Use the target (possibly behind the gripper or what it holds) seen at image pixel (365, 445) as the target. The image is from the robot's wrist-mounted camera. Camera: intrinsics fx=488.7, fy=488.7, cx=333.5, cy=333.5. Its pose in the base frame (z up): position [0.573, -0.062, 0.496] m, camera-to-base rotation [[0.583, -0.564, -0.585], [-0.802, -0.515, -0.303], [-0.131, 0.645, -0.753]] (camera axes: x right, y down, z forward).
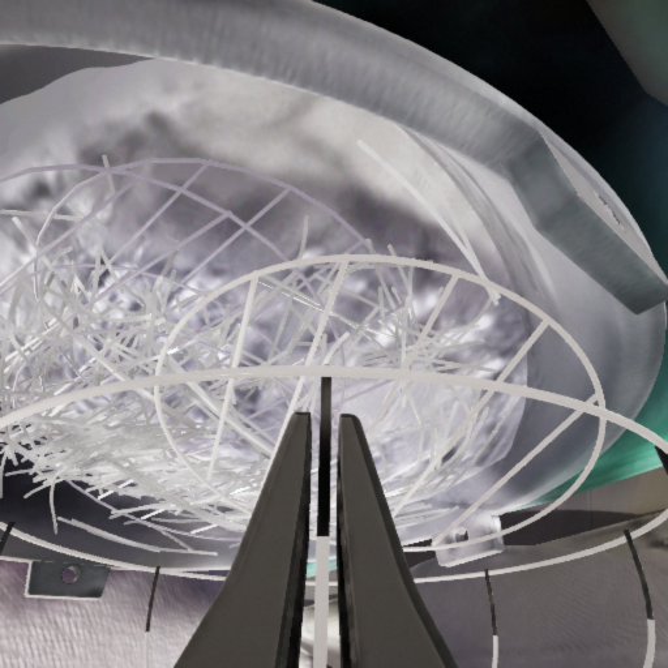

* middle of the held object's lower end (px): [319, 527]
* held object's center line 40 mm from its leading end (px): [316, 645]
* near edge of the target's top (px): [397, 259]
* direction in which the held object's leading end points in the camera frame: [0.01, -0.82, 0.58]
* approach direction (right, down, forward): [0.13, -0.65, 0.75]
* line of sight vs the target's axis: 53.3°
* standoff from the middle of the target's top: 33 mm
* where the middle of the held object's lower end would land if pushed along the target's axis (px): [330, 457]

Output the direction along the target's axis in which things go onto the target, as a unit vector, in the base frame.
[0.00, 0.00, -1.00]

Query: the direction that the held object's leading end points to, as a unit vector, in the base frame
[0.13, 0.24, -0.96]

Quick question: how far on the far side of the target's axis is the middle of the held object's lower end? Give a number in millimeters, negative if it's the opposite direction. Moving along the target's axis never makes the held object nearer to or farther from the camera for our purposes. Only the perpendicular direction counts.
+13

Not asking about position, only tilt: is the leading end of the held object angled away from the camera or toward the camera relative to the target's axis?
toward

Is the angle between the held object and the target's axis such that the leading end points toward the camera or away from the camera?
toward

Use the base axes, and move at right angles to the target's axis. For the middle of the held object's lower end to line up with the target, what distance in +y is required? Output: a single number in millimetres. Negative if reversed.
-5

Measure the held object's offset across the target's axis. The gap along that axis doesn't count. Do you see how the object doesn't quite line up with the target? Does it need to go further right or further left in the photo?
It needs to go further right.

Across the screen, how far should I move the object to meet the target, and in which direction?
15 mm to the right

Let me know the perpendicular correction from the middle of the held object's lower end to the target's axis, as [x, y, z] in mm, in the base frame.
[18.4, -5.4, 0.0]

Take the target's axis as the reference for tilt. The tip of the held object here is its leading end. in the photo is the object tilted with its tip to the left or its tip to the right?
left

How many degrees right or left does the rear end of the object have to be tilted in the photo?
7.6° left.
